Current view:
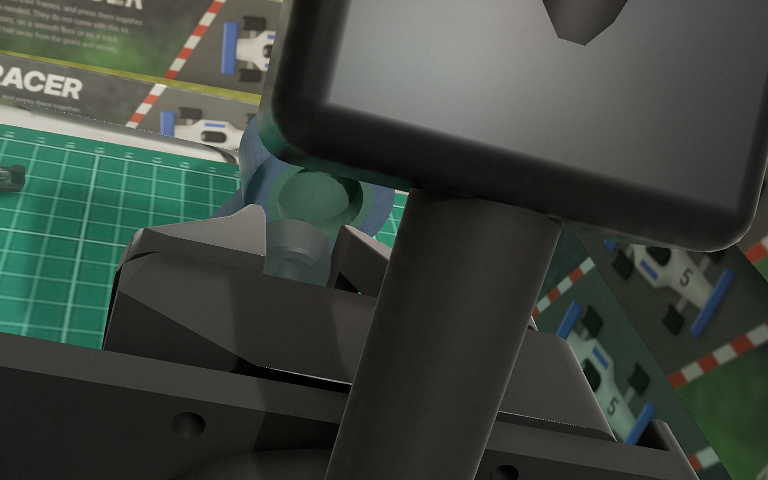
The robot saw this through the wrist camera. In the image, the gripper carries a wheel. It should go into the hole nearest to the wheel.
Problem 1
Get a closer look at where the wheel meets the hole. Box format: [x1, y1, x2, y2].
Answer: [60, 0, 380, 320]
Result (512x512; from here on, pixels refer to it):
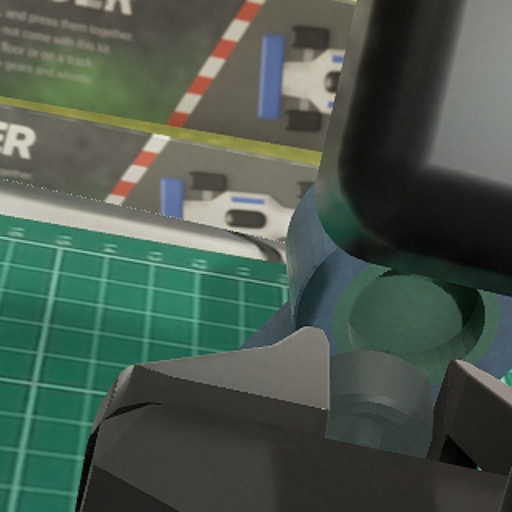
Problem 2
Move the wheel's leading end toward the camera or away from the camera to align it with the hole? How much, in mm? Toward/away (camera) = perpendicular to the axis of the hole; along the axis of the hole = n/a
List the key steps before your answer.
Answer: Leading end at (367, 396), hole at (417, 322)
Gap along the axis ≈ 21.1 mm
Pushed straight in, it lands at (354, 320)
Its miss has a component of 13.6 px toward the camera
Scale that way ≈ 4.77 px/mm
Offset = 13.6 / 4.77 = 2.9 mm
Final answer: 2.9 mm away
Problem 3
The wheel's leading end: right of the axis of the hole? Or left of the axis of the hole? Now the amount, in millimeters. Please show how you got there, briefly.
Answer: Leading end at (367, 396), hole at (417, 322)
Gap along the axis ≈ 21.1 mm
Pushed straight in, it lands at (354, 320)
Its miss has a component of 61.1 px left
Scale that way ≈ 5.86 px/mm
Offset = 61.1 / 5.86 = 10.4 mm
Final answer: 10.4 mm left
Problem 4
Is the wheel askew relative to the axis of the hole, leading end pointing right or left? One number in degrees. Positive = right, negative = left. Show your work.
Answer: Leading end at (367, 396)
10 mm back along its center line: (363, 442)
If it were straight, that would be at (374, 437)
The difference has a component of 12.2 px left
At about 6.62 px/mm, that's 12.2 / 6.62 = 1.8 mm
Its tail end leans asin(1.8 / 10) = 10° that way, so its leading end points right
Final answer: 10
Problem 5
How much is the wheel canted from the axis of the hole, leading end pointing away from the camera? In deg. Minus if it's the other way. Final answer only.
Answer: -4
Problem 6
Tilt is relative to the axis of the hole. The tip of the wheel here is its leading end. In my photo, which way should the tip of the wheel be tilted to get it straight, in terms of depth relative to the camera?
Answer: Away from the camera
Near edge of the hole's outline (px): (406, 264)
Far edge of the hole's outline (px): (427, 376)
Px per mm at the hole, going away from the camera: 4.7
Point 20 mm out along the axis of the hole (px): (434, 393)
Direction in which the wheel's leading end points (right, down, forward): [-0.02, -0.69, 0.73]
